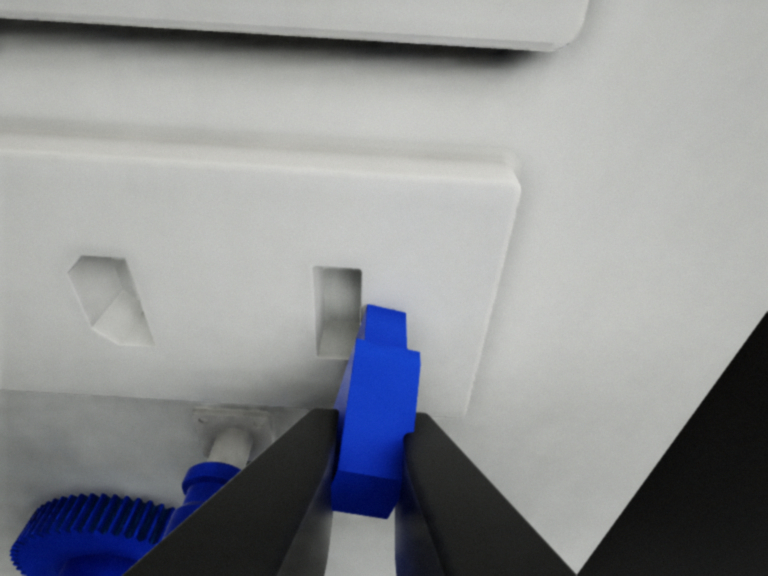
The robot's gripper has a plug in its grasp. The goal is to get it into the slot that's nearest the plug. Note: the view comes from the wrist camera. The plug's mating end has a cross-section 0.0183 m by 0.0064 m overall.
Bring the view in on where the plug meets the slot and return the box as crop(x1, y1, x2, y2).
crop(230, 160, 570, 500)
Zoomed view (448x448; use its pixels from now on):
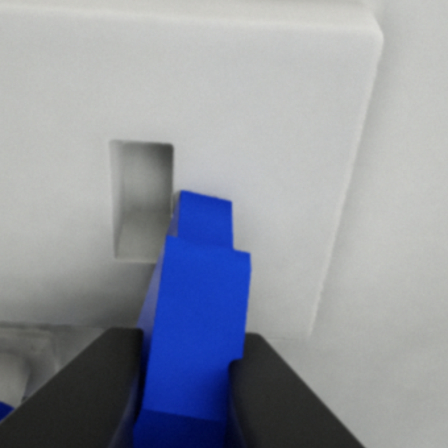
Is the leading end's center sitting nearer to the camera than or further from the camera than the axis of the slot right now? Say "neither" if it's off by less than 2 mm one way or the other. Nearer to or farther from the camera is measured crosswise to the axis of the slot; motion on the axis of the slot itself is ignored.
further
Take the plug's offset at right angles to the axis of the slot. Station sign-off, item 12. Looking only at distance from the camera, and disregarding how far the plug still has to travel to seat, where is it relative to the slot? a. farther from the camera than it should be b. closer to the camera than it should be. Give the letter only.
a
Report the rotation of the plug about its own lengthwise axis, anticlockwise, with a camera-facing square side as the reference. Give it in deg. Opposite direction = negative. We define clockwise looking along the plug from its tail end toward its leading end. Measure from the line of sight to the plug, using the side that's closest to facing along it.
-12
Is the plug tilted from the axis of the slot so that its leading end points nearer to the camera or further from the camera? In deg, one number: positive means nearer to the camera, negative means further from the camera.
0
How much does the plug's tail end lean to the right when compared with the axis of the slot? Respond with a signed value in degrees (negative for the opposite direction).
1
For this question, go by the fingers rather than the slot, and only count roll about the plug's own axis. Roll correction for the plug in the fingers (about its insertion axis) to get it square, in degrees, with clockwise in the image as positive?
-12°
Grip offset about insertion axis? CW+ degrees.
+12°
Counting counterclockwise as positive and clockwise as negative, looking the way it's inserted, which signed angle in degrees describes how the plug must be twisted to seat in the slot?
13°
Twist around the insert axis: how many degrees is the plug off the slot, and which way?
13°, clockwise
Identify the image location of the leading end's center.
(187, 247)
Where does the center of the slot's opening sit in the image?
(141, 207)
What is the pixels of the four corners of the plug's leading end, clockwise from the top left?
(181, 189), (232, 201), (193, 297), (148, 288)
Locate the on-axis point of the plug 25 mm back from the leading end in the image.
(177, 431)
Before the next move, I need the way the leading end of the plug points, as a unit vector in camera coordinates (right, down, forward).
[0.02, -0.61, 0.80]
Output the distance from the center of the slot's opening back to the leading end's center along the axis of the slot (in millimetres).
0.5 mm
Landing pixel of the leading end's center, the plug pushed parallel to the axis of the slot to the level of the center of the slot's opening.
(187, 245)
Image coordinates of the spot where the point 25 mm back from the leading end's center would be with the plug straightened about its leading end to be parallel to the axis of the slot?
(172, 430)
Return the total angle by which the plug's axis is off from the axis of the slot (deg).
1°
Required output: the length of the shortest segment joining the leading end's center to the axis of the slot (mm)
8.4 mm
